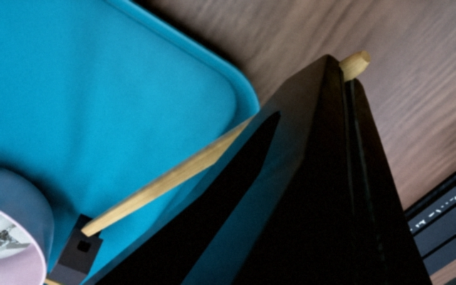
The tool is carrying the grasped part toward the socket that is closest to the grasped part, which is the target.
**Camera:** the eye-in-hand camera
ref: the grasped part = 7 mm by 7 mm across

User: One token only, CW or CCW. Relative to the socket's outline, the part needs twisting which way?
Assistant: CCW
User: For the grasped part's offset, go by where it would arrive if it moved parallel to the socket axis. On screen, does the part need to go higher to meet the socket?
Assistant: No
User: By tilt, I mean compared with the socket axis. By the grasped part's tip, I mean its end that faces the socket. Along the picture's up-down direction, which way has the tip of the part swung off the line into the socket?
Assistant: Upward
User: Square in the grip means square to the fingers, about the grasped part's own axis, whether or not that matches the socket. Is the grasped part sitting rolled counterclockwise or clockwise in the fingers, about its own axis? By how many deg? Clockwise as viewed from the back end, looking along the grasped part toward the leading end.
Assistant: Clockwise, 11°
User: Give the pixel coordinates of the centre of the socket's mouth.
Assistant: (84, 245)
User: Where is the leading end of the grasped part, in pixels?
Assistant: (87, 229)
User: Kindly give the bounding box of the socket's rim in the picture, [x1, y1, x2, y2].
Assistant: [76, 238, 92, 253]
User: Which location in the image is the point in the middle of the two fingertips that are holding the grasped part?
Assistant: (323, 82)
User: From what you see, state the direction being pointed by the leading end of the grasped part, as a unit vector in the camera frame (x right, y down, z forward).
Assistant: [-0.50, 0.31, 0.81]
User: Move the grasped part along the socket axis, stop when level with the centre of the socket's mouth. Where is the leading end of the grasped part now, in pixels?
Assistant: (85, 233)
